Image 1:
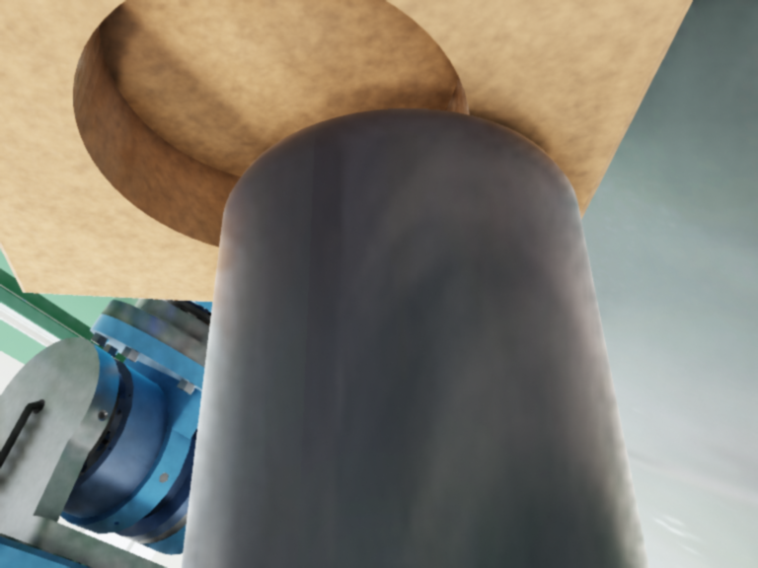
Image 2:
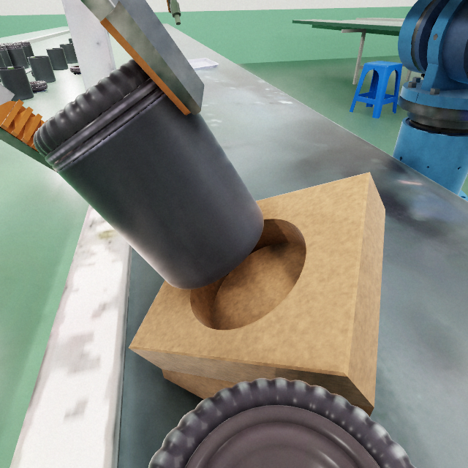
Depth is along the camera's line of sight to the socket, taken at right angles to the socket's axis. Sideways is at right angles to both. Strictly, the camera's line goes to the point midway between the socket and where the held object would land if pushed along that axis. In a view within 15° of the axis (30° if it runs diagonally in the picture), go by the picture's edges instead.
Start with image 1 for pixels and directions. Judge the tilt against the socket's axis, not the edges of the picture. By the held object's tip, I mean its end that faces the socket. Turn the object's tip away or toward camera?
away
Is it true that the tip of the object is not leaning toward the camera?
No
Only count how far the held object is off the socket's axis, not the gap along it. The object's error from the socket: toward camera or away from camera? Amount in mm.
Away from camera, 14.8 mm.
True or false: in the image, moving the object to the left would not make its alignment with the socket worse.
True
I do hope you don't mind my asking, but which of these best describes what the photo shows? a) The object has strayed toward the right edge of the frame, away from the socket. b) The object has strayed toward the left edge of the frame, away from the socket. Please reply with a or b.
a
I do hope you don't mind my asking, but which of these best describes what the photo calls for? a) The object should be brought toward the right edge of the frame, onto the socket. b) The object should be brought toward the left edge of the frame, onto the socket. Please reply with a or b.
b
